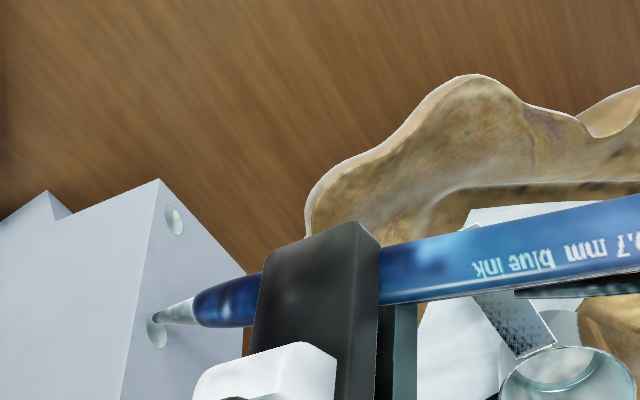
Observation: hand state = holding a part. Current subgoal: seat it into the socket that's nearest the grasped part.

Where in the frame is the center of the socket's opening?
(157, 330)

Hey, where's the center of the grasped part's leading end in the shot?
(153, 318)

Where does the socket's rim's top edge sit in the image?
(151, 314)

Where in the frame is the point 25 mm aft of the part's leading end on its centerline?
(231, 305)

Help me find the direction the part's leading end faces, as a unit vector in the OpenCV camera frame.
[-0.78, 0.21, 0.60]

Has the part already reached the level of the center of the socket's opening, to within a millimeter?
Yes

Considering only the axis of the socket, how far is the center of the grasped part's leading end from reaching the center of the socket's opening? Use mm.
0.4 mm

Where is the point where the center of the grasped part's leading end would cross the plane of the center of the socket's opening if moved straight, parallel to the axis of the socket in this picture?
(152, 319)

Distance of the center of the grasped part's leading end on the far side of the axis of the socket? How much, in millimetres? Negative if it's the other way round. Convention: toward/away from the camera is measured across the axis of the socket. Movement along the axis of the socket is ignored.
-0.5

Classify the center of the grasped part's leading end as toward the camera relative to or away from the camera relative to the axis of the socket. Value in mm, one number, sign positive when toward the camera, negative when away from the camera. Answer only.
0.5

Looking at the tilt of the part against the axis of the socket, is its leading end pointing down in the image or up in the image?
Up

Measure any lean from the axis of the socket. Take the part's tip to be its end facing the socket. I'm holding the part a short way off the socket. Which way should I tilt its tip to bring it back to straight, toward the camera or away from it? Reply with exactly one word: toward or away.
toward

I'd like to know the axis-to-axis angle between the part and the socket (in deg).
20
